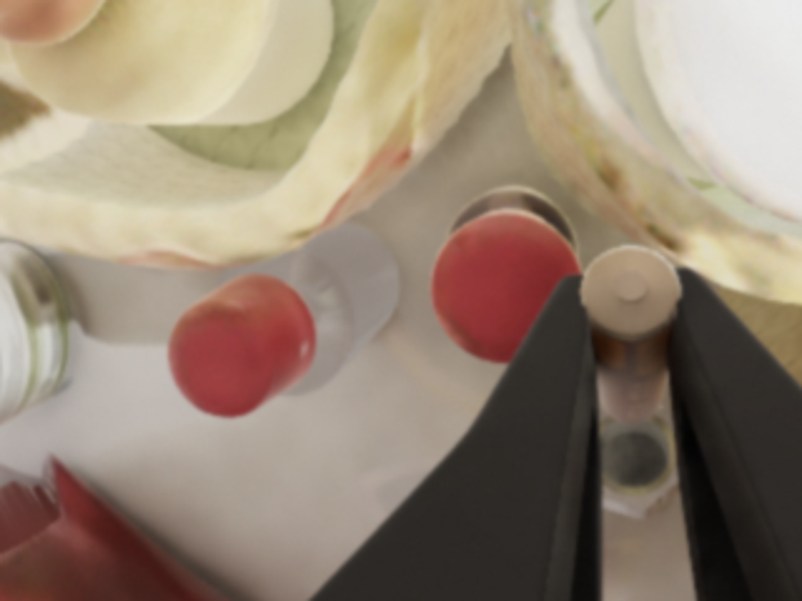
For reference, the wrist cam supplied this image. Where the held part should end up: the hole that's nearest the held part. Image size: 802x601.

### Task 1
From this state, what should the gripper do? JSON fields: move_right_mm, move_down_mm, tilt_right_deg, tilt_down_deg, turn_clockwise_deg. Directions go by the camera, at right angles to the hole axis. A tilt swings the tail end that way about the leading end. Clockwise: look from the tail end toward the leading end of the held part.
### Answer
{"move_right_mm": 0.3, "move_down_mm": 3.2, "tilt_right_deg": 0, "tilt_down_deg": -2, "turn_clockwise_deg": 0}
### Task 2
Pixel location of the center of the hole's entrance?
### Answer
[633, 451]
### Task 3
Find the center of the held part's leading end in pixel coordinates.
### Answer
[631, 393]
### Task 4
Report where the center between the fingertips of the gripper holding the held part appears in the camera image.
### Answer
[628, 309]
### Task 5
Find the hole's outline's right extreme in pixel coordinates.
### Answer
[670, 451]
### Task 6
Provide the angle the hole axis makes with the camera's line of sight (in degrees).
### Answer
12 degrees
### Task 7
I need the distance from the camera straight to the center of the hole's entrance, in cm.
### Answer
13.9 cm
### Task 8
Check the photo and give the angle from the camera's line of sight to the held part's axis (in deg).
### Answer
14 degrees
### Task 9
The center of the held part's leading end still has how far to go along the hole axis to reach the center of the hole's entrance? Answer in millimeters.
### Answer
Unclear when looking along the axis: about 28 to 43 mm. A look from the side would settle it.
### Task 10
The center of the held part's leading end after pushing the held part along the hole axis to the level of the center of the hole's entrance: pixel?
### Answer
[631, 436]
